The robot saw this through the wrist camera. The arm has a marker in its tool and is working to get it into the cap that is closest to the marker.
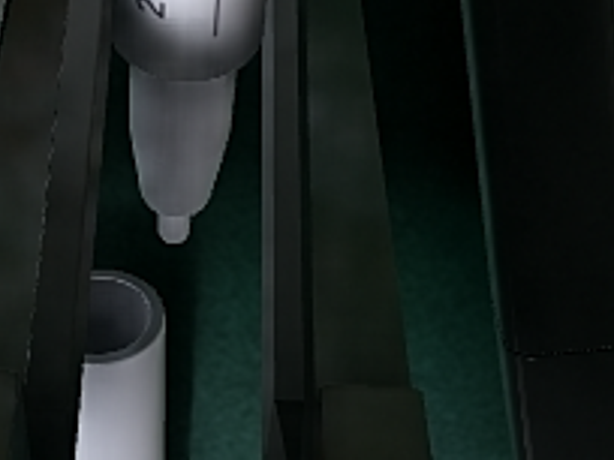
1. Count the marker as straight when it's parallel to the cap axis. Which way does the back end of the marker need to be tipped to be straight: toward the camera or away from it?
The back end needs to be tipped away from the camera.
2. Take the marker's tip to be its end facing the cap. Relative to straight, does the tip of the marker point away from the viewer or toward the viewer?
away
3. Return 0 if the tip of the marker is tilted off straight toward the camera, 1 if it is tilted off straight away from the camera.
1
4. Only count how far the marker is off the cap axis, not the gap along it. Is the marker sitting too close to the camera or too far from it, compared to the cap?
Too close
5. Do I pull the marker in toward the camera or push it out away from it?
Push it out away from the camera, 5.9 mm.
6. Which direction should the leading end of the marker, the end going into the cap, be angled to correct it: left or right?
right
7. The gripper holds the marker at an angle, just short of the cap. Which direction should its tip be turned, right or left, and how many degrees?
Right, 2.0 degrees
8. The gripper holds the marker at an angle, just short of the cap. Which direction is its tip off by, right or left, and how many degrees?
Left, 2.0 degrees
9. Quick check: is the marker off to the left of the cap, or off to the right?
It's off to the right.
